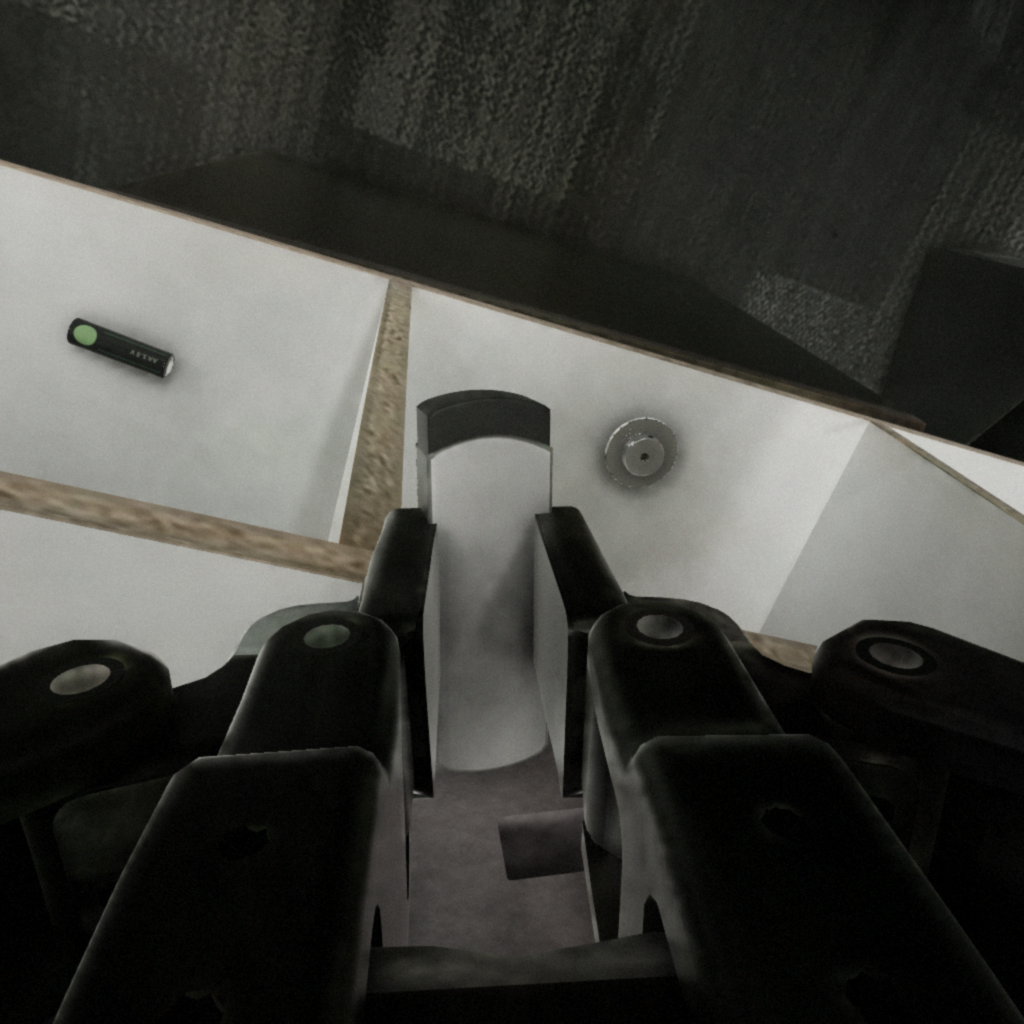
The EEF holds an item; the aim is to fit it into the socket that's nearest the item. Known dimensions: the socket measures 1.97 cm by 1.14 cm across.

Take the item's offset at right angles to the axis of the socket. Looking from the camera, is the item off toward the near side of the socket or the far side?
Far side
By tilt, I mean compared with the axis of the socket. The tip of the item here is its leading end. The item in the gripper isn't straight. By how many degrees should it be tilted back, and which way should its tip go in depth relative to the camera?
10°, tip away from the camera
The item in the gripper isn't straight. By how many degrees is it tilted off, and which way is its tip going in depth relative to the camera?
10°, tip toward the camera
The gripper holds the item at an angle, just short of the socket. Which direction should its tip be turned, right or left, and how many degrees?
Left, 2 degrees
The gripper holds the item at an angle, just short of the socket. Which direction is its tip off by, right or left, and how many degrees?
Right, 2 degrees
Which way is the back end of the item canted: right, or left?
It's canted left.
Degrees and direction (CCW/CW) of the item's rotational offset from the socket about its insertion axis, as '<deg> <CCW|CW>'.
7 CCW
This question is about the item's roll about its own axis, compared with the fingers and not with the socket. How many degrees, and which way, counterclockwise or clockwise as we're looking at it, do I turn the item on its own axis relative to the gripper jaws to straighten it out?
13 degrees clockwise
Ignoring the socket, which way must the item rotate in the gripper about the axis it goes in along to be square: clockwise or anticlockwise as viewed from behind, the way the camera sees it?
clockwise
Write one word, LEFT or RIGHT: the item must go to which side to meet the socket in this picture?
RIGHT
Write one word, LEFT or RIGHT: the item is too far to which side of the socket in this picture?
LEFT
